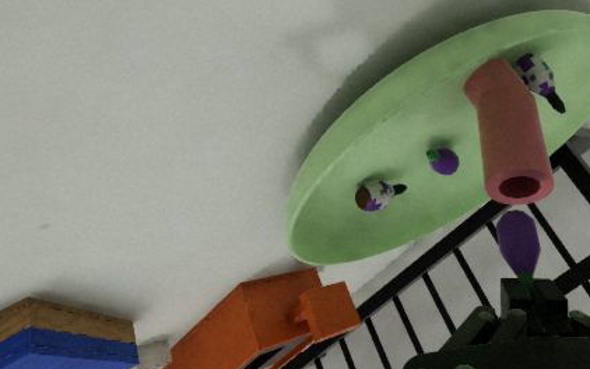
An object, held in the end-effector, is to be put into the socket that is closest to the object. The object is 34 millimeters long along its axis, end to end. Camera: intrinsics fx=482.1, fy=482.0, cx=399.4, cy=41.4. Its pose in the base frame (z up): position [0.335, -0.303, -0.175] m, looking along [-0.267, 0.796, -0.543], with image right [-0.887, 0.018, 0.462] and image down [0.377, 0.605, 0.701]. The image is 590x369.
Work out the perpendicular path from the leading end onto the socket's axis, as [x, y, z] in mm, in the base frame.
[-3.5, -0.4, 1.9]
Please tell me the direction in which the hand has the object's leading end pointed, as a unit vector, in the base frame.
[-0.46, 0.21, -0.87]
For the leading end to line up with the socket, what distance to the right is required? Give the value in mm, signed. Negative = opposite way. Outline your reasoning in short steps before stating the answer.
Leading end at (514, 216), socket at (519, 187)
Gap along the axis ≈ 13.0 mm
Pushed straight in, it lands at (509, 187)
Its miss has a component of 9.6 px to the left
Scale that way ≈ 2.43 px/mm
Offset = 9.6 / 2.43 = 4.0 mm
Final answer: 4.0
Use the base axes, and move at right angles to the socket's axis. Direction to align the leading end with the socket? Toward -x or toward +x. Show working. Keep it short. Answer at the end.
Move to the right ≈ 4.0 mm, along [-0.87, -0.22, 0.44]
Move away from the viewer ≈ 0.5 mm, along [-0.11, 0.96, 0.27]
x: 4.0 × -0.87 + 0.5 × -0.11 = -3.5 mm
Final answer: -x
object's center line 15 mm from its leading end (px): (521, 253)
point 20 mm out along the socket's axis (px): (527, 233)
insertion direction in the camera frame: [0.03, -0.67, 0.74]
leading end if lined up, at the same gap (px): (524, 216)
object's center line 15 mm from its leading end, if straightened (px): (519, 254)
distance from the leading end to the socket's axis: 4.0 mm
